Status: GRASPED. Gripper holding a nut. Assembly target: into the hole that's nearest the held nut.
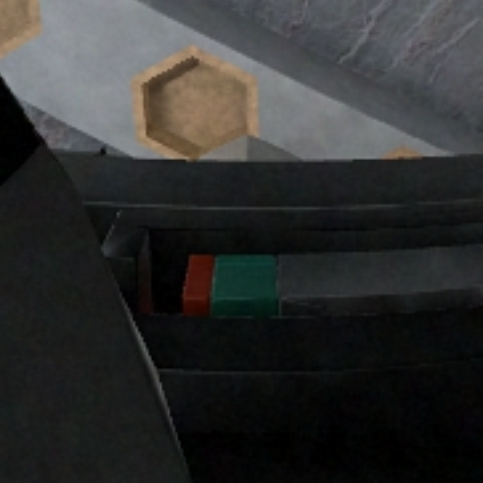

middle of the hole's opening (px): [195, 111]
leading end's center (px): [249, 189]
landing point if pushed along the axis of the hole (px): [251, 119]
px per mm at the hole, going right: 4.2
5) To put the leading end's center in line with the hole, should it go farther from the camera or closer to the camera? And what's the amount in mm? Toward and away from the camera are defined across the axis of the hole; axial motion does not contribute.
closer, 0.5 mm
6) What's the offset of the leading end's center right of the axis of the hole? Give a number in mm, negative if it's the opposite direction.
13.5
